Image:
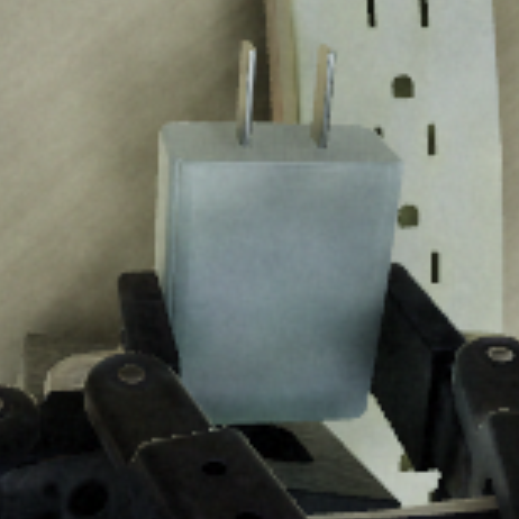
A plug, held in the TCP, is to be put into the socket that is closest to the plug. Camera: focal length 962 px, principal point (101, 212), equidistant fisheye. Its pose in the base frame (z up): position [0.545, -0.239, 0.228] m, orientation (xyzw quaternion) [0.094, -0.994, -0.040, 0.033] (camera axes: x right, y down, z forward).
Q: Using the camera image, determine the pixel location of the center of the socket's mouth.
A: (201, 431)
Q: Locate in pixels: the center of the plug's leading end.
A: (256, 393)
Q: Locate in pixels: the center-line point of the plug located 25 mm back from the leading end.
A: (271, 270)
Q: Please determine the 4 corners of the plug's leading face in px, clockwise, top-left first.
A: (147, 364), (340, 360), (372, 421), (159, 430)
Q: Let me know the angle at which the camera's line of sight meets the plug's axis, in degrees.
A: 57
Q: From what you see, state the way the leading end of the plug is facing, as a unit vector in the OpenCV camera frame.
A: [-0.02, 0.92, 0.38]
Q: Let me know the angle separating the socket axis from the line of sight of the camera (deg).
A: 74
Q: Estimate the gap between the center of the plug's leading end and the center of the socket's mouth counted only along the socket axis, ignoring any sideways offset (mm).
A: 8.7
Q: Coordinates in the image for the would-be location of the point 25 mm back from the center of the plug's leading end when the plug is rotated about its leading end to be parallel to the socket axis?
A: (286, 259)
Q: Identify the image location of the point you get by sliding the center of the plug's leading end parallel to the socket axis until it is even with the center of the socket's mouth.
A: (246, 438)
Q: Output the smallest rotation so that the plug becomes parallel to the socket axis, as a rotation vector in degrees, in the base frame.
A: [18, 0, -10]
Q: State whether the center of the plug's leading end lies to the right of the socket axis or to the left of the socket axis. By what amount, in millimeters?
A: 8.3 mm right
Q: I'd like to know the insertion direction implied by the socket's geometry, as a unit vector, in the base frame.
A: [0.00, 1.00, 0.00]
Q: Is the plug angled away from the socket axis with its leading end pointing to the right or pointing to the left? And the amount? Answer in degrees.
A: 5 degrees right
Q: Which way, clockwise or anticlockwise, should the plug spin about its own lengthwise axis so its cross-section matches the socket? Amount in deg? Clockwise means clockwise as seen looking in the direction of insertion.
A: 1 degree clockwise
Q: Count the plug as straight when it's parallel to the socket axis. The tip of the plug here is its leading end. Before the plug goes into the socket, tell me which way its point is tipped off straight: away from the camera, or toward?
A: Away
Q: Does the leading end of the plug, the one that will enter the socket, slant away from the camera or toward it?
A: away
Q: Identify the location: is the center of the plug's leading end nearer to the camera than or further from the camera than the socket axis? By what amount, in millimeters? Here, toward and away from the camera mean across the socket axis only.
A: Unclear from this view: somewhere between 5.0 mm nearer and 5.0 mm further. A closer look or another angle would help.
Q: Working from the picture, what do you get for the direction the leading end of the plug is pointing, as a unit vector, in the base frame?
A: [-0.17, 0.94, -0.30]
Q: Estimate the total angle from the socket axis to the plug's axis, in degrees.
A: 21
